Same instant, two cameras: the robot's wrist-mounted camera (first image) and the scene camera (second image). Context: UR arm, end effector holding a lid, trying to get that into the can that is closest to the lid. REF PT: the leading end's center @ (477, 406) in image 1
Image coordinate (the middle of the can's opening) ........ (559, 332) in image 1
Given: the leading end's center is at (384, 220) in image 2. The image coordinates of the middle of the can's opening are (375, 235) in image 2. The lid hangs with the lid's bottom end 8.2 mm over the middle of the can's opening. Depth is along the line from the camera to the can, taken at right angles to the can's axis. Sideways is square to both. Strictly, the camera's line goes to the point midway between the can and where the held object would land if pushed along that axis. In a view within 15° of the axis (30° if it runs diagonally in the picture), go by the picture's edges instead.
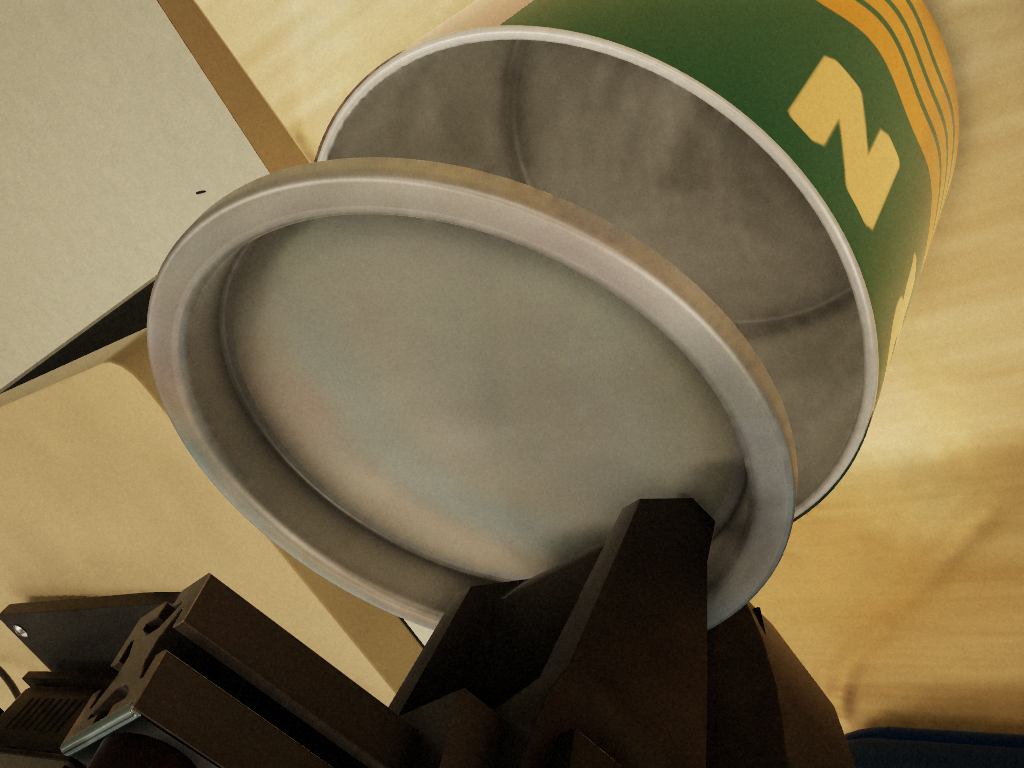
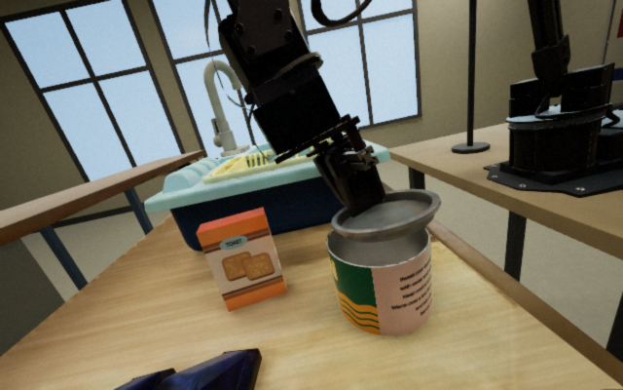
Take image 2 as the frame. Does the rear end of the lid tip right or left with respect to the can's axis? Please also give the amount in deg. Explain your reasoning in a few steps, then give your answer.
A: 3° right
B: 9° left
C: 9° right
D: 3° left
Leading end at (384, 220)
10 mm back along its center line: (380, 206)
If it were straight, that would be at (383, 206)
The difference has a component of 2.4 px left
At about 1.65 px/mm, that's 2.4 / 1.65 = 1.5 mm
Its rear end leans asin(1.5 / 10) = 9° that way, so its leading end points right
So: B
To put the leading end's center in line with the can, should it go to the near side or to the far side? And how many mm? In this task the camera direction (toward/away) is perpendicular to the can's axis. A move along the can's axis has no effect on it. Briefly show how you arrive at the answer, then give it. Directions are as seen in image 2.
Image 2: leading end at (384, 220), can at (375, 235)
Image 1: leading end at (477, 406), can at (559, 332)
Let g be the gap along the axis, d the offset away from image 2's camera, and s the offset to the right in image 2
s ≈ 7.2 mm
In image 2 it looks 9.1 mm out along the axis: 0.86 g + 0.52 d - 0.01 s = 9.1
In image 1 it looks -2.2 mm across the axis (right is positive): 0.71 d - 0.71 s = -2.2
Solving: g = 8.2 mm, d = 4.1 mm
So: near side, 4.1 mm
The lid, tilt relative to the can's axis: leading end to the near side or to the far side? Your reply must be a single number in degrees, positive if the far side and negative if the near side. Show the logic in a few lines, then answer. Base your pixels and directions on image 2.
Leading end at (384, 220)
10 mm back along its center line: (380, 206)
If it were straight, that would be at (383, 206)
The difference has a component of 0.7 px to the far side
At about 0.66 px/mm, that's 0.7 / 0.66 = 1.1 mm
Its rear end leans asin(1.1 / 10) = 6° that way, so its leading end points to the near side
So: -6
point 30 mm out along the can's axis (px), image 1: (409, 528)
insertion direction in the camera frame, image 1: [0.46, -0.59, 0.66]
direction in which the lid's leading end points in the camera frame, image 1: [0.30, -0.67, 0.68]
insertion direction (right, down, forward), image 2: [0.20, 0.92, 0.33]
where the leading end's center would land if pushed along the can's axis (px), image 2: (386, 231)
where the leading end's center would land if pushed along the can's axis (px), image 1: (512, 361)
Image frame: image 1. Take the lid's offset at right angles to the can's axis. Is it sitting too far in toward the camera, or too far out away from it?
Too far out away from it
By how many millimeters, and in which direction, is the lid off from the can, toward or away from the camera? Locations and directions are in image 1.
8.1 mm away from the camera
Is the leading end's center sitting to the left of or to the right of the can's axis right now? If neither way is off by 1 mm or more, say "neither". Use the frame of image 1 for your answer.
left
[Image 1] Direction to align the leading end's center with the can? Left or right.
right
